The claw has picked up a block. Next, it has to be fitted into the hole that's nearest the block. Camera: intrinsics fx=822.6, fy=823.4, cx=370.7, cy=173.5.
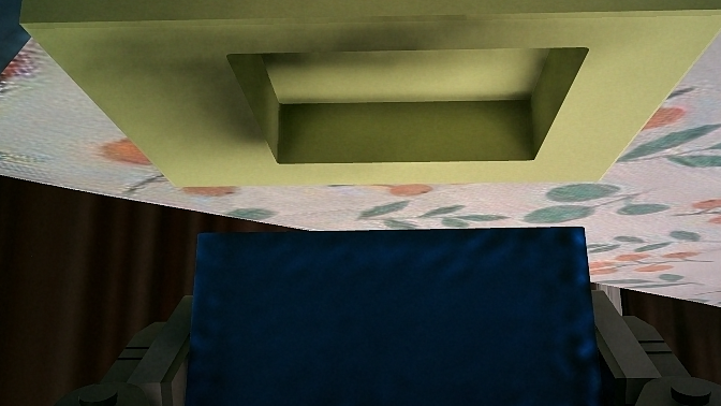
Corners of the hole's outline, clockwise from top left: [224, 53], [590, 47], [534, 160], [277, 164]
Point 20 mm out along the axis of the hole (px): [407, 206]
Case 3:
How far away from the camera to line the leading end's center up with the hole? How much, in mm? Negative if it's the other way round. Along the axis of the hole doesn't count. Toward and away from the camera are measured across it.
3.0
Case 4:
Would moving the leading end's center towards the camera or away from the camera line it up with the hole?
Away
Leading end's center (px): [392, 280]
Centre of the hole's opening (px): [405, 116]
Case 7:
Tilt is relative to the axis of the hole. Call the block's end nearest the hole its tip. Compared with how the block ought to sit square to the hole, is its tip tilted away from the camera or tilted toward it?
Away from the camera
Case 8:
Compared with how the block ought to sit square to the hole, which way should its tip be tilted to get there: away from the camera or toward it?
Toward it
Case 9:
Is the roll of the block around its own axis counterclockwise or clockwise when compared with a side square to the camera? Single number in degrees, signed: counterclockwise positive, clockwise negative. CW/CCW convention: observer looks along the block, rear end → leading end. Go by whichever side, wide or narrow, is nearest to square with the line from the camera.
1
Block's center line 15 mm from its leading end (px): [393, 357]
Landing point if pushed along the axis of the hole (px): [390, 111]
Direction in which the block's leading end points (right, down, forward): [-0.01, -0.92, 0.38]
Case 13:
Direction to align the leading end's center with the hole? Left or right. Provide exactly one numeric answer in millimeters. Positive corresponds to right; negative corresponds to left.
3.2
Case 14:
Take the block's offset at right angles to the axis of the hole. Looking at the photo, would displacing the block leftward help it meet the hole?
No
